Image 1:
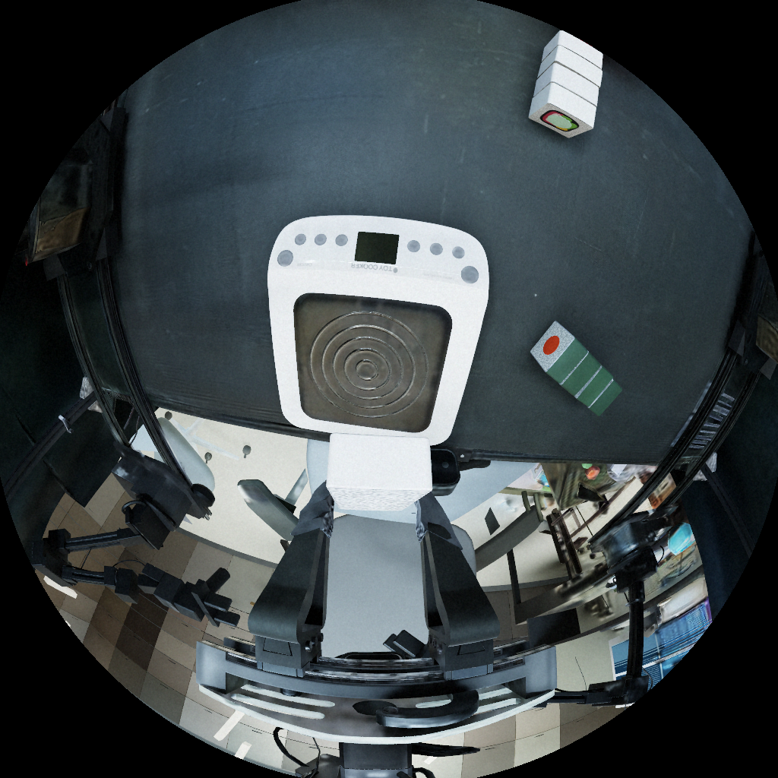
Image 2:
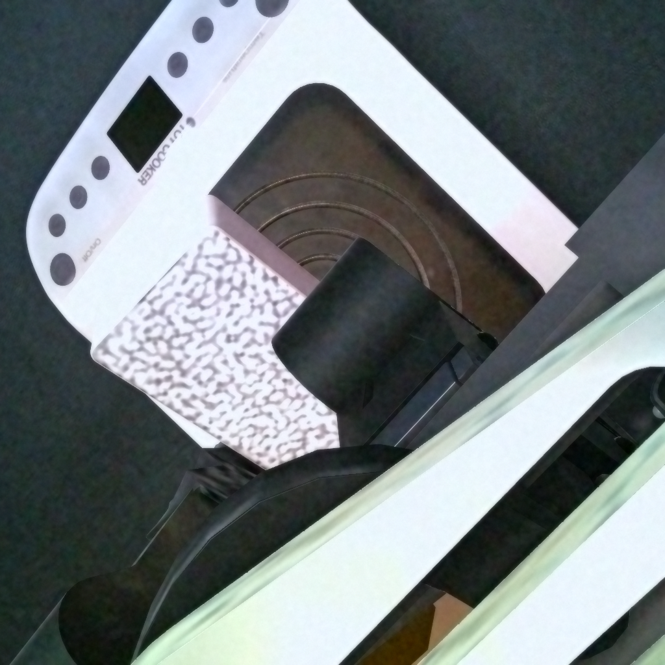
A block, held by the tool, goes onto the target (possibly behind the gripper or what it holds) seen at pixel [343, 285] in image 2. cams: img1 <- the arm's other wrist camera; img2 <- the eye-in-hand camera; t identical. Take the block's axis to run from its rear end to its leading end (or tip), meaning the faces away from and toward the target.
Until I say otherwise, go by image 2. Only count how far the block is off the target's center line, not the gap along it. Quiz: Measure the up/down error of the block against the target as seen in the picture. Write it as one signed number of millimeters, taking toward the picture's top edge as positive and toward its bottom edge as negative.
+7.1 mm

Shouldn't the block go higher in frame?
No

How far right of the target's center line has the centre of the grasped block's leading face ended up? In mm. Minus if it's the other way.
2.8

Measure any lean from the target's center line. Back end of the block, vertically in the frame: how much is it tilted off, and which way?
11°, down

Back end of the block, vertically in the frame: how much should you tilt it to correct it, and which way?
11°, up

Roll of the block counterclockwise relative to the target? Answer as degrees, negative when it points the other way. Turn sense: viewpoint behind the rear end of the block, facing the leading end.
-2

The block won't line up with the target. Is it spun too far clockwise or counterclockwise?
It's spun 2° too far clockwise.

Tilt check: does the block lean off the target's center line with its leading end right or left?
left
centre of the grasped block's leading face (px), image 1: (374, 459)
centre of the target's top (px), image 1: (379, 371)
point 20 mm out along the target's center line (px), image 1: (376, 385)
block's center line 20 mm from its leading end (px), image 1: (374, 500)
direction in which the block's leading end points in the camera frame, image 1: [0.00, -0.86, 0.52]
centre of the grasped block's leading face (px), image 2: (272, 341)
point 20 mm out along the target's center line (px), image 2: (329, 299)
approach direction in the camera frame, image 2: [0.23, -0.28, 0.93]
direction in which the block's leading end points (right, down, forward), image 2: [-0.18, -0.46, 0.87]
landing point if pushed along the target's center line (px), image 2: (351, 265)
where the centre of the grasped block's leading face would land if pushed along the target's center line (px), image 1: (389, 369)

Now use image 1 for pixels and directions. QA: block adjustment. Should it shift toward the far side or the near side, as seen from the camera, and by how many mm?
Far side, 3.3 mm

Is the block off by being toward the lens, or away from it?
Toward the lens, 3.3 mm.
